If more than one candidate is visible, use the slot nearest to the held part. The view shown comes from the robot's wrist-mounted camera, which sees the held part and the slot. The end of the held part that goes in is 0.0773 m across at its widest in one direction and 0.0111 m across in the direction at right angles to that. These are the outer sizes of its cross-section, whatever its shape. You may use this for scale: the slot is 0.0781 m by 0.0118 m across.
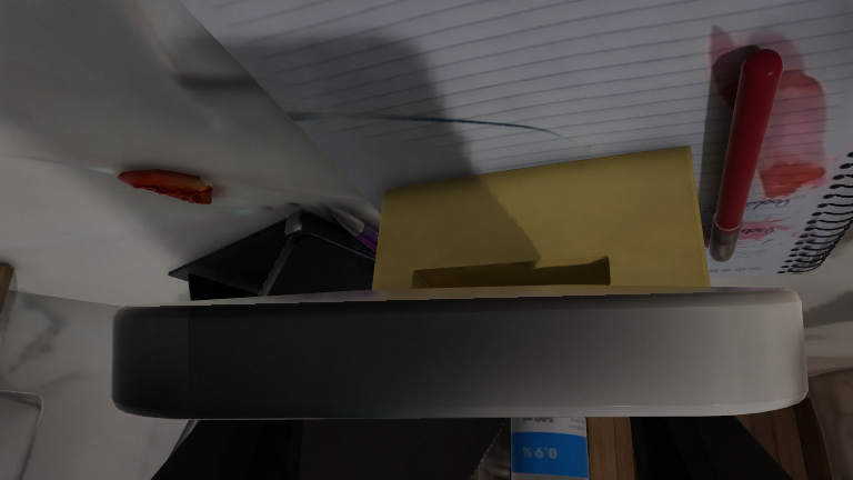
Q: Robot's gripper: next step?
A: Tilt the held part's back end 15° left and 21° up in the image, pivoting on its leading end. Move the held part 13 mm right and 12 mm up in the image. Then push it straight in.
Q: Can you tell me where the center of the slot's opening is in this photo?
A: (504,277)
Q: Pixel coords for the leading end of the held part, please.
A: (464,302)
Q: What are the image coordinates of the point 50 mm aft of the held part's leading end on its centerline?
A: (461,308)
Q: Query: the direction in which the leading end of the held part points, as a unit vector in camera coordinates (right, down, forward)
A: [0.09, 0.08, 0.99]
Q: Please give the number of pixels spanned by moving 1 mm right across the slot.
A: 2.5
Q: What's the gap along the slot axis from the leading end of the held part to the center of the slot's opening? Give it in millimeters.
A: 11 mm
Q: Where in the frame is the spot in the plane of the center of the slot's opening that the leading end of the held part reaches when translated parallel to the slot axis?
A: (473,311)
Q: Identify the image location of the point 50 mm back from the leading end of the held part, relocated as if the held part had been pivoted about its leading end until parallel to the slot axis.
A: (410,249)
